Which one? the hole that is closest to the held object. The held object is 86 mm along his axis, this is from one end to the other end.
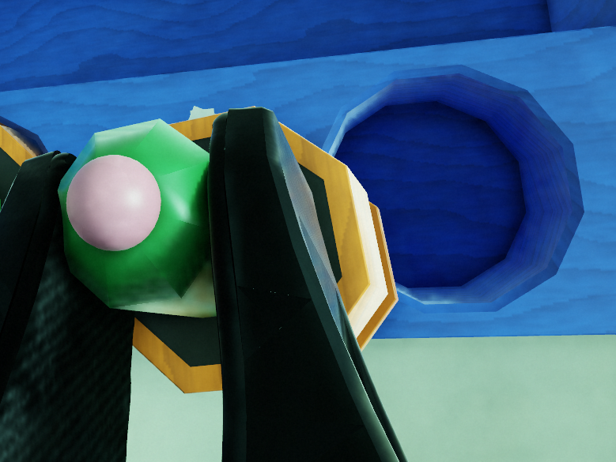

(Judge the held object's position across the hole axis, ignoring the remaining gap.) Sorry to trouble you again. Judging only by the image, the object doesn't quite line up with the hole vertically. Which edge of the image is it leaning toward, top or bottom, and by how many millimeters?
Bottom, 16 mm

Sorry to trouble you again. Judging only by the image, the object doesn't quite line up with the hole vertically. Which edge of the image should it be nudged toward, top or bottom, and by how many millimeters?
Top, 16 mm

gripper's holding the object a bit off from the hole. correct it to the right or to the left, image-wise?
to the right

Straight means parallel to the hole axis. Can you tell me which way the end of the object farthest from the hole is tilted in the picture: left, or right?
Left

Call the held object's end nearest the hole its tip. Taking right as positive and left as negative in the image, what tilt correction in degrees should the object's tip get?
-8°

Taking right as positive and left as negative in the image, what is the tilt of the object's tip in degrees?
8°

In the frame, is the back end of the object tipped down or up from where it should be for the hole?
up

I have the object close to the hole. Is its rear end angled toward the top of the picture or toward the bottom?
Top

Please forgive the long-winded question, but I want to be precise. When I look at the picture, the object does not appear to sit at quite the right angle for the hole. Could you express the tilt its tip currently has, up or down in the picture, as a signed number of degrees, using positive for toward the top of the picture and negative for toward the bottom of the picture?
-8°
